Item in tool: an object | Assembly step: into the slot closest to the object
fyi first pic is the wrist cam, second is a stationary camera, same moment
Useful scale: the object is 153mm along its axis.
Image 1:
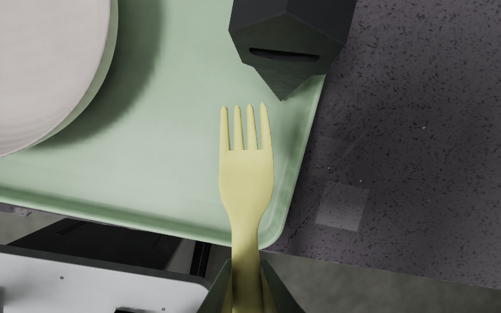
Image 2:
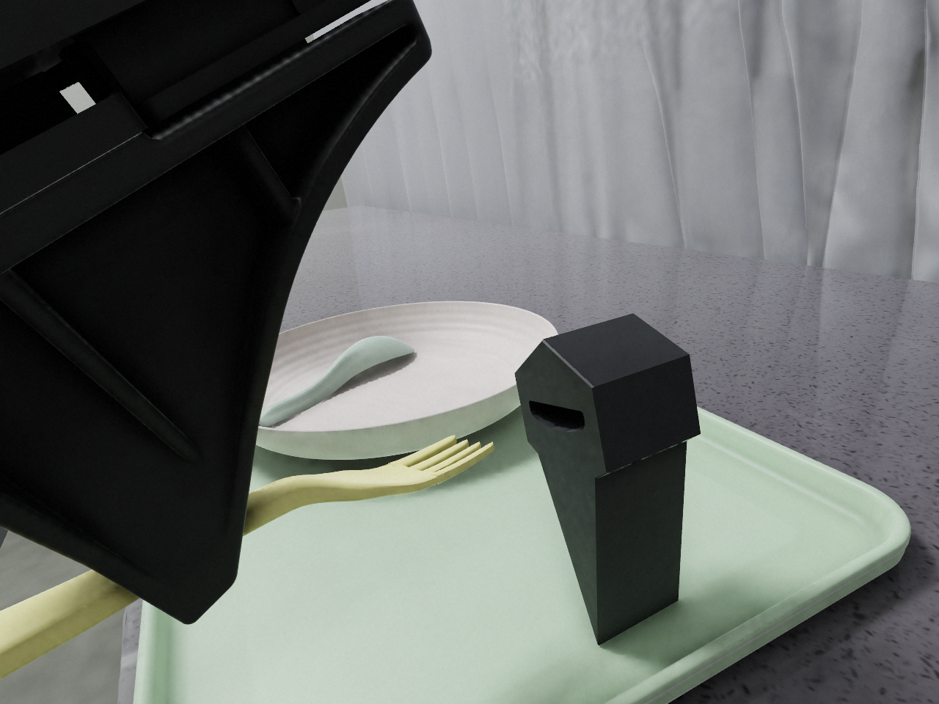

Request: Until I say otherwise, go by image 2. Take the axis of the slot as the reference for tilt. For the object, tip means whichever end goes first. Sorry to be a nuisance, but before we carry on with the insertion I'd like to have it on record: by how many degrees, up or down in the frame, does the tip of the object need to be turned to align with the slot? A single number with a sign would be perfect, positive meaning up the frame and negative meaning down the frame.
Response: -8°
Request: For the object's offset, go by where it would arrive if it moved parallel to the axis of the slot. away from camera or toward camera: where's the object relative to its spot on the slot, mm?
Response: away from camera, 14.0 mm
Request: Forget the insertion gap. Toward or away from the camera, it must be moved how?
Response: Toward the camera
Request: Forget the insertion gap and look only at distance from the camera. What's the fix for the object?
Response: Move it toward the camera.
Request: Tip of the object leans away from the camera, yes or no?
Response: Yes
